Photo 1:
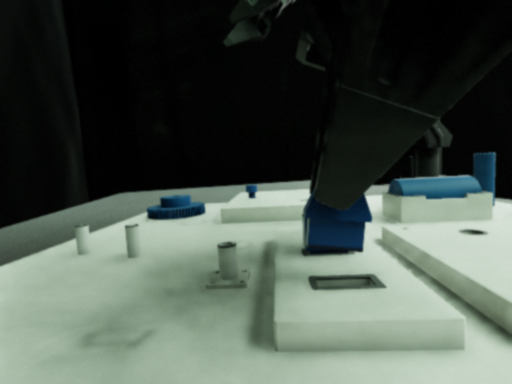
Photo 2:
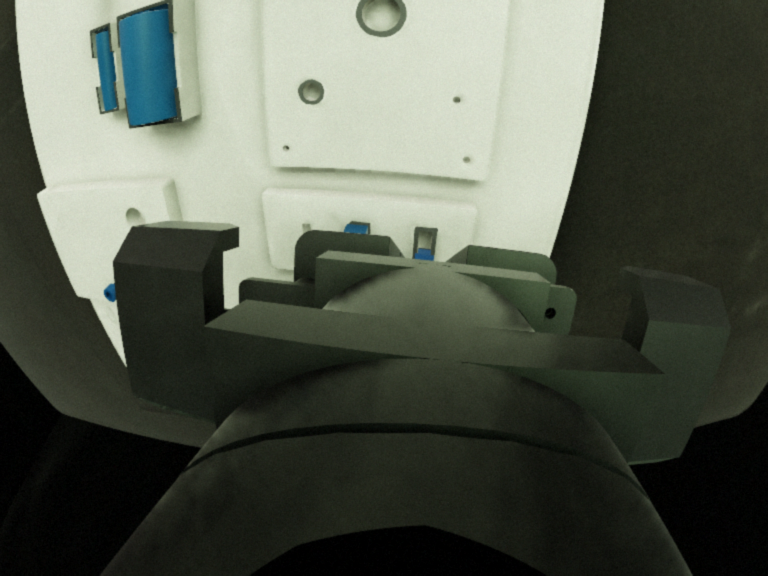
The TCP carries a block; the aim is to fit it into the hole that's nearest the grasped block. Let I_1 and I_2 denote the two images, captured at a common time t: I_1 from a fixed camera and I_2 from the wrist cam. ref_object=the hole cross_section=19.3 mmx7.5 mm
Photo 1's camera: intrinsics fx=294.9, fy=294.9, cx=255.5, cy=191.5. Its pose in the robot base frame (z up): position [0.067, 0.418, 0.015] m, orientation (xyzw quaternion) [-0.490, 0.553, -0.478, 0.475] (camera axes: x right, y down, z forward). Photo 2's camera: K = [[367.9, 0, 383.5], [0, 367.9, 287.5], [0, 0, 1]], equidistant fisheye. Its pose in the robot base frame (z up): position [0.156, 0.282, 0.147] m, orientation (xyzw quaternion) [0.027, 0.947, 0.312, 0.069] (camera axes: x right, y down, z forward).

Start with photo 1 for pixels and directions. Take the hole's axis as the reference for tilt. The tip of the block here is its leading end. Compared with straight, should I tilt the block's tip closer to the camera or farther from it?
Farther from the camera.
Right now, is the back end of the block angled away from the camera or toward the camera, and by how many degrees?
Away from the camera, 2 degrees
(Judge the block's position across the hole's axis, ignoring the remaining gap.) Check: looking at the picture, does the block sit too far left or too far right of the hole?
Too far left
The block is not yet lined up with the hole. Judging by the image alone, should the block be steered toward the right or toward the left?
Toward the right
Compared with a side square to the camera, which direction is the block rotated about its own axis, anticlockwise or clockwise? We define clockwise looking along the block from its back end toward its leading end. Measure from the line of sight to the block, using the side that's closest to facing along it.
anticlockwise
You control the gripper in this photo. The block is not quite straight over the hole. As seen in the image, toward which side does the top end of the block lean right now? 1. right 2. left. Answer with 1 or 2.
1
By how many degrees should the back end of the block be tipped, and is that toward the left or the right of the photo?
6°, toward the left.
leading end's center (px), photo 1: (333, 247)
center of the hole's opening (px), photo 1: (344, 281)
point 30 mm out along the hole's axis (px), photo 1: (341, 195)
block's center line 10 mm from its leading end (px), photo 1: (335, 218)
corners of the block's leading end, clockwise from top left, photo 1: (305, 243), (357, 247), (362, 252), (307, 248)
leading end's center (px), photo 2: (422, 264)
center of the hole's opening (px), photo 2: (424, 246)
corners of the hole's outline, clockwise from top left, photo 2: (419, 230), (433, 232), (429, 262), (415, 261)
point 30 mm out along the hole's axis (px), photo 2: (422, 278)
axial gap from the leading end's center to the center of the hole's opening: 12 mm
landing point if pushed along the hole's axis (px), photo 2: (423, 252)
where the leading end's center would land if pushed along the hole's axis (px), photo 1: (334, 281)
